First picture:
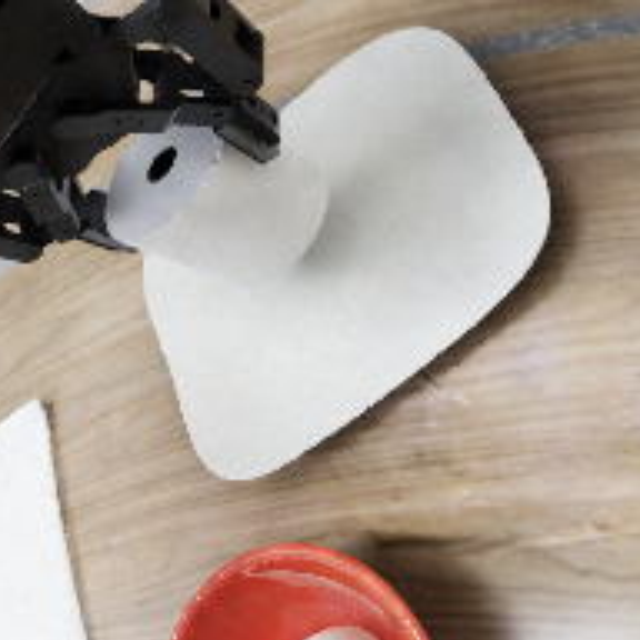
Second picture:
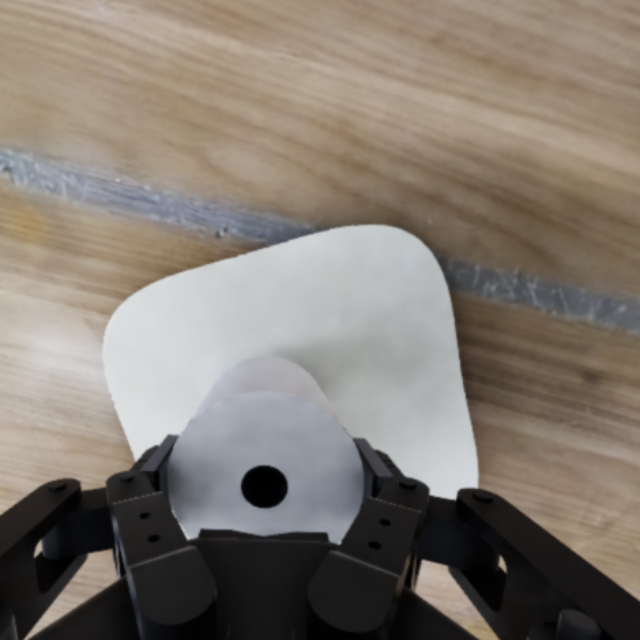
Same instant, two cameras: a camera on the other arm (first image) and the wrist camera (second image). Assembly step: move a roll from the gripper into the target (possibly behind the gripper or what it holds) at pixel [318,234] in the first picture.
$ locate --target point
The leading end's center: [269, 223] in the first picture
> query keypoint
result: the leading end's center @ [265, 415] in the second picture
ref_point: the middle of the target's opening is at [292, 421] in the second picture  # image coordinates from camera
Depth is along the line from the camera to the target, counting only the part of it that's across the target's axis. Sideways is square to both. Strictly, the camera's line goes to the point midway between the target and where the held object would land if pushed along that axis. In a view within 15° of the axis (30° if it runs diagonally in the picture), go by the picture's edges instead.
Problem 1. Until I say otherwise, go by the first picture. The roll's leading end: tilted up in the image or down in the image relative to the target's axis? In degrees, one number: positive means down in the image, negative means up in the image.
-1
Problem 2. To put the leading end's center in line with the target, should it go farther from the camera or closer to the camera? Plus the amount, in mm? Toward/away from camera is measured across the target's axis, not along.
17.6 mm closer
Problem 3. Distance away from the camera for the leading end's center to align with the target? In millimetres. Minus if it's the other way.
-17.6
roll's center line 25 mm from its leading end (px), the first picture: [239, 206]
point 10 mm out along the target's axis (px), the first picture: [307, 227]
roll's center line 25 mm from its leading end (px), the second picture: [265, 430]
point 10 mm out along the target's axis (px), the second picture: [293, 426]
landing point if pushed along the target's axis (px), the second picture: [265, 407]
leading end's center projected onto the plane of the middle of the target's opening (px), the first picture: [289, 235]
